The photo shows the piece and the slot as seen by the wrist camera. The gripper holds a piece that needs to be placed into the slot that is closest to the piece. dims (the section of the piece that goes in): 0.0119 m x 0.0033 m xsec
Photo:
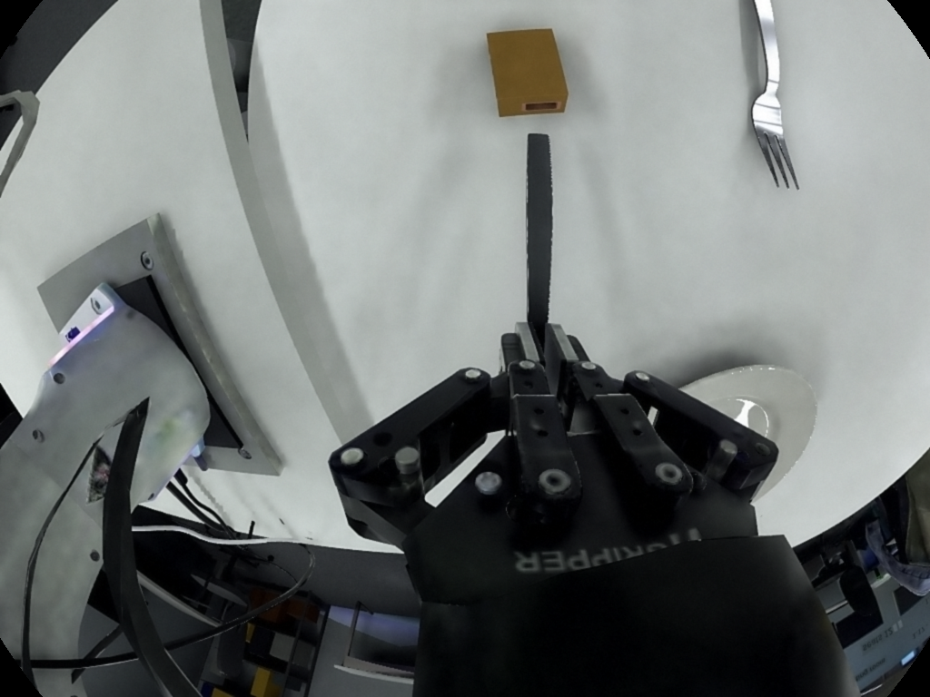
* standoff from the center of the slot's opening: 14.1 mm
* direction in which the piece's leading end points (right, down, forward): [0.02, -0.99, -0.11]
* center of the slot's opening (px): [541, 106]
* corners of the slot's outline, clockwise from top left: [525, 104], [557, 102], [556, 108], [525, 110]

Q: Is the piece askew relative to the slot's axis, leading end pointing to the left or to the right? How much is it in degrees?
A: right, 6.6°

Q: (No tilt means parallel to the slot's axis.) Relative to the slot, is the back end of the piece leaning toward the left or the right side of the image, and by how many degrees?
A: Toward the left side, 6.6 degrees
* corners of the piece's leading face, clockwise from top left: [527, 132], [549, 134], [548, 137], [527, 135]

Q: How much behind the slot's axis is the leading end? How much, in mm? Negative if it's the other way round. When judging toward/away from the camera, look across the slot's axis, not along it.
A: 3.0
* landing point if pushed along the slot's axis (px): [533, 110]
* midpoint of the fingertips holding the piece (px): [535, 342]
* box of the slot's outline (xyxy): [525, 102, 557, 110]
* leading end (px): [538, 135]
